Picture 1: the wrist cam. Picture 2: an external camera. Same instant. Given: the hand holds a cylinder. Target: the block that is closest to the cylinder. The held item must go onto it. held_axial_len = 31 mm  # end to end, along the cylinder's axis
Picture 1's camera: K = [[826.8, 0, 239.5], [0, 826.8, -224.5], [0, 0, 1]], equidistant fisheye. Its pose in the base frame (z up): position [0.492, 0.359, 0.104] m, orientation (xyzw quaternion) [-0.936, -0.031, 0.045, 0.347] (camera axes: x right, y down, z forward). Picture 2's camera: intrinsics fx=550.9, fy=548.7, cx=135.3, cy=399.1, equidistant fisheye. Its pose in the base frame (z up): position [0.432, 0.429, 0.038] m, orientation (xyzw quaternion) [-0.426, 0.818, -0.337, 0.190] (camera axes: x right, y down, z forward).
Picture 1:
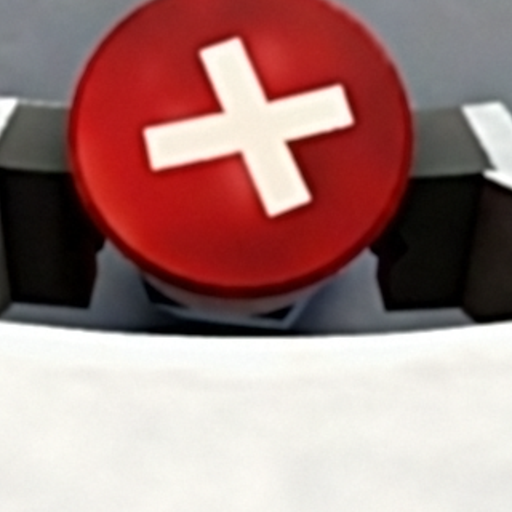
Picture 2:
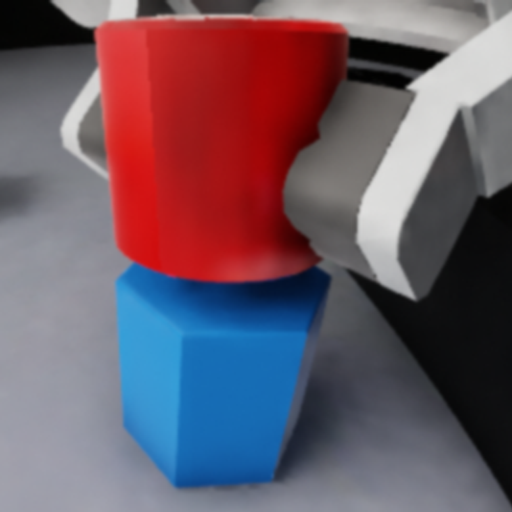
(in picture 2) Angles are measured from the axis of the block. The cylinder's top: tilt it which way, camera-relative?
Toward the camera.

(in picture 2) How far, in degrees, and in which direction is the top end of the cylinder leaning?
3° to the left

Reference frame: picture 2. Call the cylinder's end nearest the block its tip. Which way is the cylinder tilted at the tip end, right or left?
Right
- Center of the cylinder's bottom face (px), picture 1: (237,193)
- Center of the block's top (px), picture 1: (231,204)
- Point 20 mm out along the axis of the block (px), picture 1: (217,169)
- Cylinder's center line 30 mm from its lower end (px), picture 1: (241,128)
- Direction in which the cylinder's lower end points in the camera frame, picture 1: [-0.02, 0.65, 0.76]
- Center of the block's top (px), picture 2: (227,273)
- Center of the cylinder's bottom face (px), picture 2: (223,235)
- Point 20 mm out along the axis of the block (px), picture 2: (237,145)
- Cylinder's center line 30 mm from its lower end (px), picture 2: (221,22)
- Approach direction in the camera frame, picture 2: [0.02, 0.71, 0.70]
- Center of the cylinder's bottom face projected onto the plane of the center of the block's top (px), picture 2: (220,271)
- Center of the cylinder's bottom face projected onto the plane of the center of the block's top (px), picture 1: (240,203)
